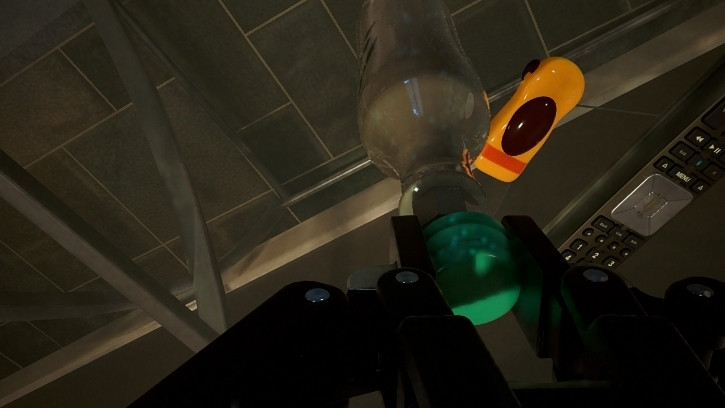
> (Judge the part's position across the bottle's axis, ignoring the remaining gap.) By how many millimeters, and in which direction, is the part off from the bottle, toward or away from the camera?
1.8 mm toward the camera

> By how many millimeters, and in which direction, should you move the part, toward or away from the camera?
1.8 mm away from the camera

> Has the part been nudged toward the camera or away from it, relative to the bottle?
Toward it

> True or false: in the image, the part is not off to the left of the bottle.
True

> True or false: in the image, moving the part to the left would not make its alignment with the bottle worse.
True

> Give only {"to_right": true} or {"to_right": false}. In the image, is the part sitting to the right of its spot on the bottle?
{"to_right": true}
